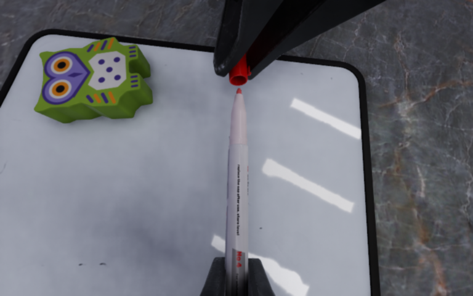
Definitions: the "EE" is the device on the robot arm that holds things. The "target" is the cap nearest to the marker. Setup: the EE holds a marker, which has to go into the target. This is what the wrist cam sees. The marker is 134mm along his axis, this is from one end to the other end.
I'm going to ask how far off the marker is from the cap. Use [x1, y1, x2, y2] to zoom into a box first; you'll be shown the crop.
[170, 60, 270, 160]
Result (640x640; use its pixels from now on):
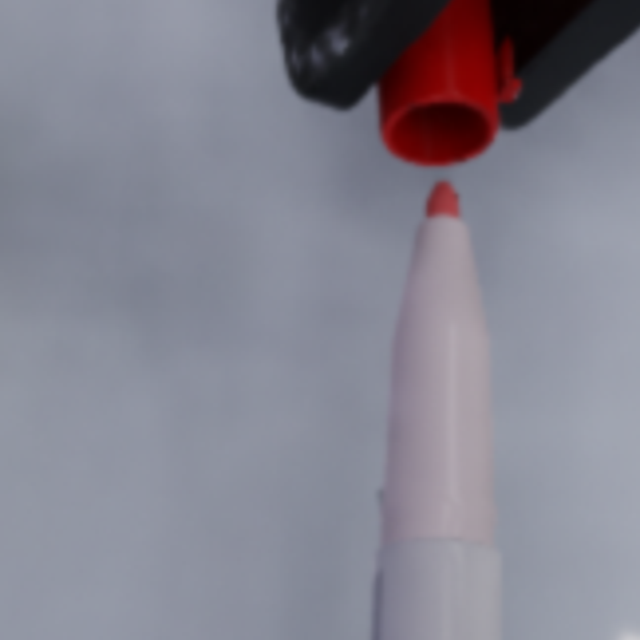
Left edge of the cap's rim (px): [390, 137]
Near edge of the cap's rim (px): [437, 101]
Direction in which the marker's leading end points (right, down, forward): [0.02, -0.97, 0.25]
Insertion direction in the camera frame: [-0.06, -0.97, 0.24]
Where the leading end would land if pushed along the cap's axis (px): [438, 117]
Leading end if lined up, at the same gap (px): [444, 198]

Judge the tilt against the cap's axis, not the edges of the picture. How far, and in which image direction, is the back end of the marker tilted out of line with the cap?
5° to the left

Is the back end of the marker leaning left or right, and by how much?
Left, 5°

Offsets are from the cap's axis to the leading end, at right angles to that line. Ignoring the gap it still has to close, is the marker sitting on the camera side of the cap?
Yes

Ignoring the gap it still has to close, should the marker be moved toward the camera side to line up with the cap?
No

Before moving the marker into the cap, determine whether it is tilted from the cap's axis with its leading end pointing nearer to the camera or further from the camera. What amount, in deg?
Further, 1°
